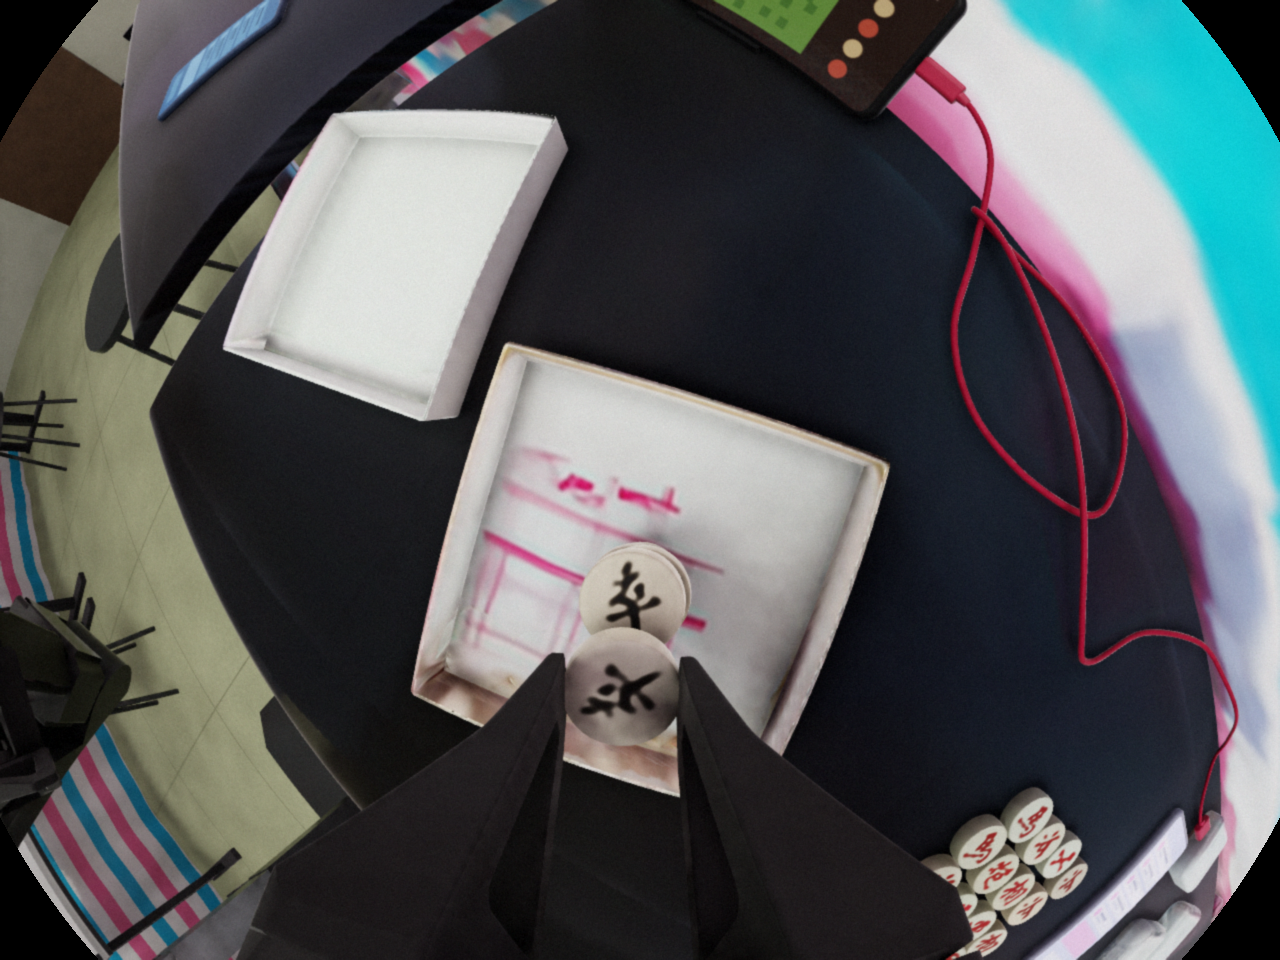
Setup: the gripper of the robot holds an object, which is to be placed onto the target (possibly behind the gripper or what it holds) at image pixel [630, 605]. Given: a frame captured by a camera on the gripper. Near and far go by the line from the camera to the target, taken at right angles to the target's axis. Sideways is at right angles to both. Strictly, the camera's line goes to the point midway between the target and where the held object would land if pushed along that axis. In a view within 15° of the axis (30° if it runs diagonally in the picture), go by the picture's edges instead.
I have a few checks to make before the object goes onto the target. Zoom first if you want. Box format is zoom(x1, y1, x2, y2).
zoom(520, 510, 910, 900)
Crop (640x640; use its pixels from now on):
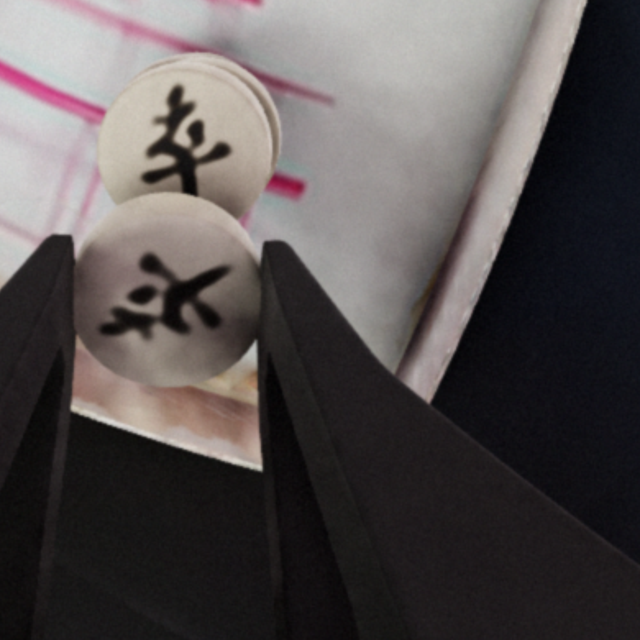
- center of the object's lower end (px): (168, 276)
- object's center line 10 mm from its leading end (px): (167, 304)
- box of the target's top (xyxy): [95, 69, 269, 238]
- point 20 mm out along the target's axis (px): (163, 193)
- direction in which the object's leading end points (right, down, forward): [-0.01, 0.00, 1.00]
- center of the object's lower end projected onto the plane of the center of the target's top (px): (175, 257)
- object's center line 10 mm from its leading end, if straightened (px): (158, 303)
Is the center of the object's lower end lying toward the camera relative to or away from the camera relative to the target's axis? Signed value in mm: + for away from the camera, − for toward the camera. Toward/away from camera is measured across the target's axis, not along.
16
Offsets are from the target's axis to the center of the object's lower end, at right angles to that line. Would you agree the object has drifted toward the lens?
No
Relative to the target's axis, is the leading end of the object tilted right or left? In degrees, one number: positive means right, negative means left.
-6
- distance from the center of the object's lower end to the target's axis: 16 mm
